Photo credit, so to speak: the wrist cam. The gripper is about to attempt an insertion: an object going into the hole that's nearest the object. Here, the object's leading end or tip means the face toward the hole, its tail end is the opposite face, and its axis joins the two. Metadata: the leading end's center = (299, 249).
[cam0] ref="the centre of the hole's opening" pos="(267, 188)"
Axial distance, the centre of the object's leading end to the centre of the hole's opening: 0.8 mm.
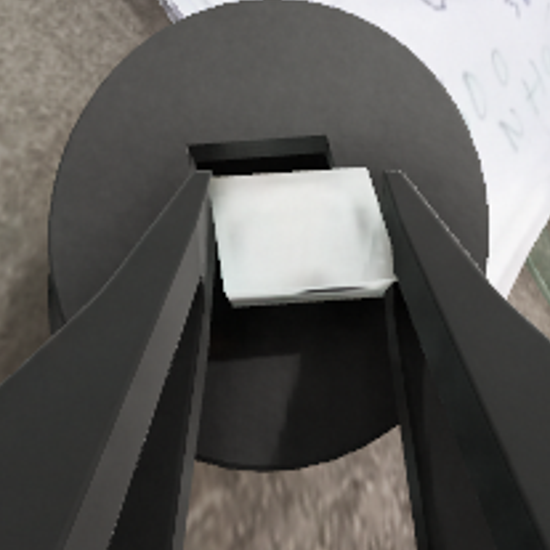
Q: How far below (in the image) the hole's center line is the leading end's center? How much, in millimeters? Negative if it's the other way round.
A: 9.9

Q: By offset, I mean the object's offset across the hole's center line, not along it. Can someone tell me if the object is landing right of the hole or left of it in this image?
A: It's landing right of it.

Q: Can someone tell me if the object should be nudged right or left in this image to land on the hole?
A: It should be nudged left.

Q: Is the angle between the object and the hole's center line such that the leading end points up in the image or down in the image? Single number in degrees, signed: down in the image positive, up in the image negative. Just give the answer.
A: 1
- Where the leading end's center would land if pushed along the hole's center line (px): (299, 250)
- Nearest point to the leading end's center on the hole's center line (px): (266, 187)
